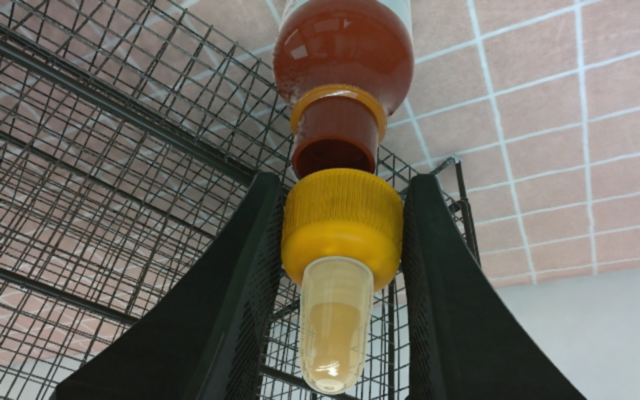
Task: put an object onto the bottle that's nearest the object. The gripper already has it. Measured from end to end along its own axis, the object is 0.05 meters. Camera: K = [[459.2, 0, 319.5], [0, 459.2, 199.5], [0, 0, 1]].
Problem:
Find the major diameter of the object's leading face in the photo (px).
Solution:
118
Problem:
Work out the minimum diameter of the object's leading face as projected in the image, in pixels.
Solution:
79
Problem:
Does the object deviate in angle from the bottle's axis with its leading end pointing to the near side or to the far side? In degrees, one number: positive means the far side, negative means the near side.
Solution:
2
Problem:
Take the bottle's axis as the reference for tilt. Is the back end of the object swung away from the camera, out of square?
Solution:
No
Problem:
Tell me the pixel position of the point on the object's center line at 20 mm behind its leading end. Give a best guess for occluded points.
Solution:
(339,270)
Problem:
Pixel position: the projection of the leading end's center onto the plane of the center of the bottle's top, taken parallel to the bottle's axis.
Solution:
(346,179)
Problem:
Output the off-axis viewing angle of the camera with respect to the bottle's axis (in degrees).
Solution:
45
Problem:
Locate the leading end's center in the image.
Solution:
(343,210)
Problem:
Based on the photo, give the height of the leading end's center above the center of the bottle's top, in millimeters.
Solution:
11.8
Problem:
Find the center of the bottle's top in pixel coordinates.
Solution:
(333,167)
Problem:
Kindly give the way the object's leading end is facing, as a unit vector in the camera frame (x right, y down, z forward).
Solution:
[0.09, -0.72, 0.69]
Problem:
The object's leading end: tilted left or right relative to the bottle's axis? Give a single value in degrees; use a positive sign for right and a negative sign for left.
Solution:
0
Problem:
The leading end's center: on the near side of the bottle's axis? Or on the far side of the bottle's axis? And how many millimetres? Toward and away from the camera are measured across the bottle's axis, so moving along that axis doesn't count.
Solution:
4.6 mm to the far side
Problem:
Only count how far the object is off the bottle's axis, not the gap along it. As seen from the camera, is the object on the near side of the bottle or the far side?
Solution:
far
